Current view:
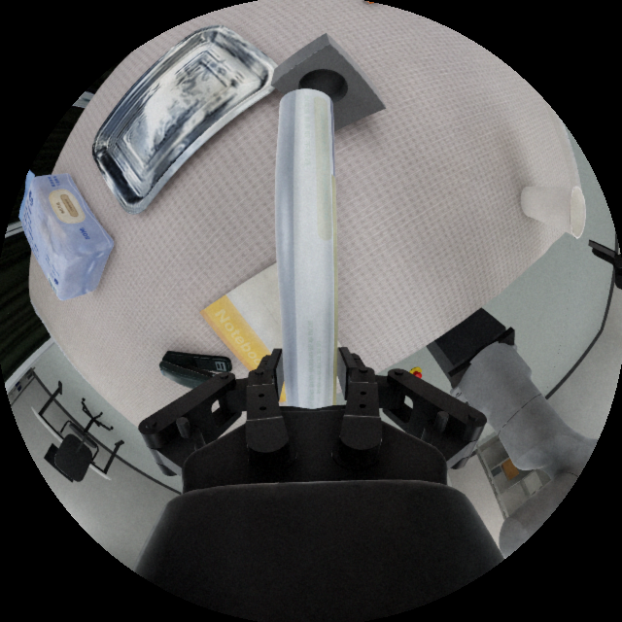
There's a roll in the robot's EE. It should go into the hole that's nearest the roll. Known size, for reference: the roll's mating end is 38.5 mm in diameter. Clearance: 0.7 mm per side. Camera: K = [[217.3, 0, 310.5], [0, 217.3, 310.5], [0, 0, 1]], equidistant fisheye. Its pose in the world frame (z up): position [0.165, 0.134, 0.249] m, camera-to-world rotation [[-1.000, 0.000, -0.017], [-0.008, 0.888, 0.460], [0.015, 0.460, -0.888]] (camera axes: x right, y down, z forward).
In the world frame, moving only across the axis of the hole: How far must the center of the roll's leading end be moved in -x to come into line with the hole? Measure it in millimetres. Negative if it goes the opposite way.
+13.9
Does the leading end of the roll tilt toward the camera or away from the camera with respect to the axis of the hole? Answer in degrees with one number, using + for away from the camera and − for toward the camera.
-13.7
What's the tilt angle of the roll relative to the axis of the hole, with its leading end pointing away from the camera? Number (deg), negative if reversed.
-13.7
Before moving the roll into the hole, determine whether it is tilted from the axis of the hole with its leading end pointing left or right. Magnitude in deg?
0.8° right
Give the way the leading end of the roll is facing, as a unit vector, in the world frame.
[0.02, -0.96, -0.28]
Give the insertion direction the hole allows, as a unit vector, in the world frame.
[0.02, -0.87, -0.50]
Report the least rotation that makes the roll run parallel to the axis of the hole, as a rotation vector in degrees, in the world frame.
[14, 0, 0]
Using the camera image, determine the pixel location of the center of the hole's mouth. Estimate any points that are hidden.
[323, 87]
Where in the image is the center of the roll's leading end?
[306, 103]
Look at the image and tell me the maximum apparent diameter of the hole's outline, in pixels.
50
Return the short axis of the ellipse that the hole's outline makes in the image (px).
36
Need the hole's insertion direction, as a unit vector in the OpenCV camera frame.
[-0.02, -1.00, 0.04]
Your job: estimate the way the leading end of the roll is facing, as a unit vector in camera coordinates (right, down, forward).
[-0.02, -0.98, -0.19]
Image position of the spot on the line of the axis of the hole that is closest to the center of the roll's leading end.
[325, 103]
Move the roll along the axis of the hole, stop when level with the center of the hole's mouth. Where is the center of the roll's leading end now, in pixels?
[305, 88]
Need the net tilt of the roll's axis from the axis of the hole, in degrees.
13.7
